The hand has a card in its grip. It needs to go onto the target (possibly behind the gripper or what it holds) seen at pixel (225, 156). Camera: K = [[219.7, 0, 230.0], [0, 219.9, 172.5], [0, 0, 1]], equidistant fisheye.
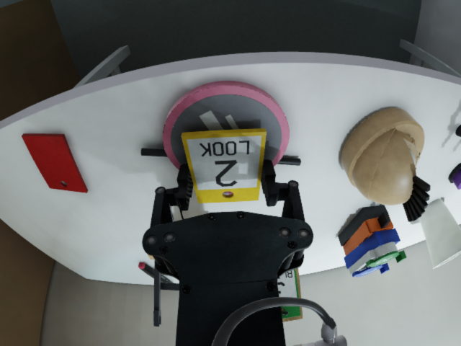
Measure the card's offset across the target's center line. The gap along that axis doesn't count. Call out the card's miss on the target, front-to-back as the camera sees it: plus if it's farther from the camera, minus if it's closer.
+6.1 mm
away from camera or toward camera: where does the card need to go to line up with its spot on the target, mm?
toward camera, 6.1 mm
